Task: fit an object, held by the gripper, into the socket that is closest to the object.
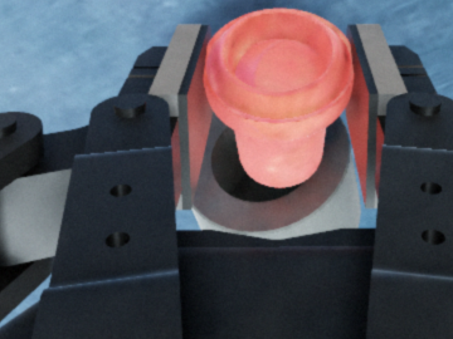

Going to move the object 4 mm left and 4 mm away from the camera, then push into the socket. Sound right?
Not yet. Swing the object's back end 8 degrees left, pivoting on its leading end. Then make that move, and push it straight in.
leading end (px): (280, 155)
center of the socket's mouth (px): (264, 152)
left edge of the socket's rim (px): (211, 169)
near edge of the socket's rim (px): (277, 198)
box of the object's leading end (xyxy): [240, 122, 321, 191]
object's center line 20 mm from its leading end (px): (279, 99)
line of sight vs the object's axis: 35 degrees
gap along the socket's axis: 3 mm
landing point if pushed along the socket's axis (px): (283, 163)
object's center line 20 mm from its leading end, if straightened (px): (265, 100)
